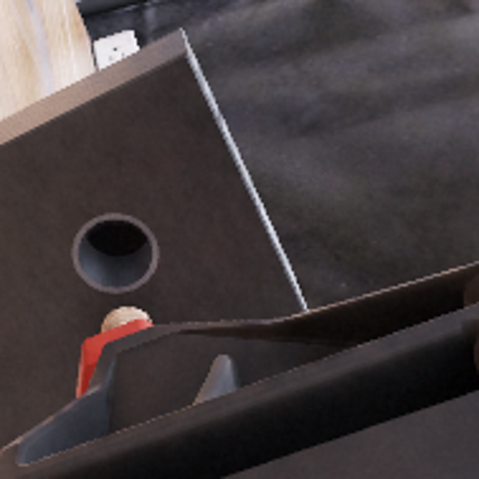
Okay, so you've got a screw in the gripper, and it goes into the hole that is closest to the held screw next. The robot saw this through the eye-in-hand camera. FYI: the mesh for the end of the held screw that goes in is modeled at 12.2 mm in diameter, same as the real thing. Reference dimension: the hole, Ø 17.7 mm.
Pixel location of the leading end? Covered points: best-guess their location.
[126, 328]
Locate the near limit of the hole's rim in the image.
[116, 219]
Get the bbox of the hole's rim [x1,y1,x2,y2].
[78, 219, 152, 287]
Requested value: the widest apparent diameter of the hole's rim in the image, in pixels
75
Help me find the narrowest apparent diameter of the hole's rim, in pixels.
68
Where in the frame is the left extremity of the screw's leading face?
[101, 328]
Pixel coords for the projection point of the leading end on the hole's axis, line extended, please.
[114, 266]
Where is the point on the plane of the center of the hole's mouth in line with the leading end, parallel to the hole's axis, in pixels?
[127, 315]
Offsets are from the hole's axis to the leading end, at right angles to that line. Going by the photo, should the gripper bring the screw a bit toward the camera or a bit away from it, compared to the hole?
A bit toward the camera, 16.2 mm.
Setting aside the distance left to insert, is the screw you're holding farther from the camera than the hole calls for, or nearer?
Farther
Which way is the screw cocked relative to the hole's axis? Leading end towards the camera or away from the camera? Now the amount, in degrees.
Can't tell exactly from this view: probably between 9° towards and 20° away. A closer look or another angle would help.
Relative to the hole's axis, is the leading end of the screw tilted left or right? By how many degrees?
Hard to tell from this view: somewhere between 30° left and 1° left. I'd look again from closer, or from another side.
